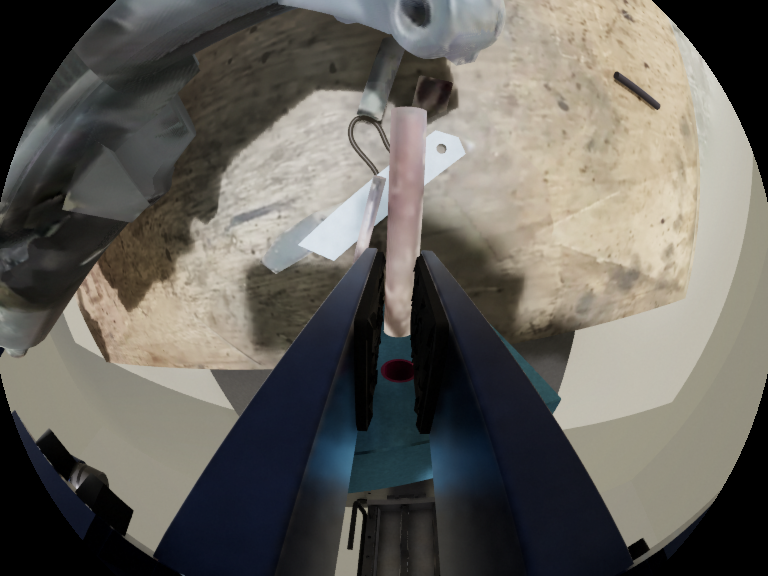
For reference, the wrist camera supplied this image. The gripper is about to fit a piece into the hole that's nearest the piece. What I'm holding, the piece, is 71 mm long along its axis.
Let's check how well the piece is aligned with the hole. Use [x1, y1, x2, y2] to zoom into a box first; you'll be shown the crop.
[320, 220, 510, 410]
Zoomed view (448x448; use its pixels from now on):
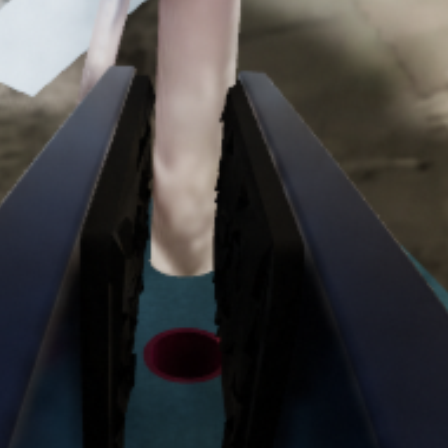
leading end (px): [185, 259]
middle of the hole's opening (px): [188, 354]
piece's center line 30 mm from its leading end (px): [197, 60]
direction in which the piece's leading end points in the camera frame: [-0.03, 0.92, 0.39]
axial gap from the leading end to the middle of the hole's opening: 13.9 mm
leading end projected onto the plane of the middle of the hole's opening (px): [179, 332]
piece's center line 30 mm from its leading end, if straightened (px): [198, 61]
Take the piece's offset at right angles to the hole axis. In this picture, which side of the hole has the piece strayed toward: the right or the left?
It has strayed toward the left.
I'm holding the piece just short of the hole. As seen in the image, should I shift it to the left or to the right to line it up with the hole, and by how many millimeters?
To the right, 1.6 mm
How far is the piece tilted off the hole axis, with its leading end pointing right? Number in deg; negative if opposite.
0
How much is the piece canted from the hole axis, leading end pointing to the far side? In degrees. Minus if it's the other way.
-1
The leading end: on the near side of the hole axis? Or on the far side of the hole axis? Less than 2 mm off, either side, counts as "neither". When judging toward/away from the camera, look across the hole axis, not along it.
far side
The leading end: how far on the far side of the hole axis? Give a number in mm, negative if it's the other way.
5.3
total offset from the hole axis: 5.5 mm
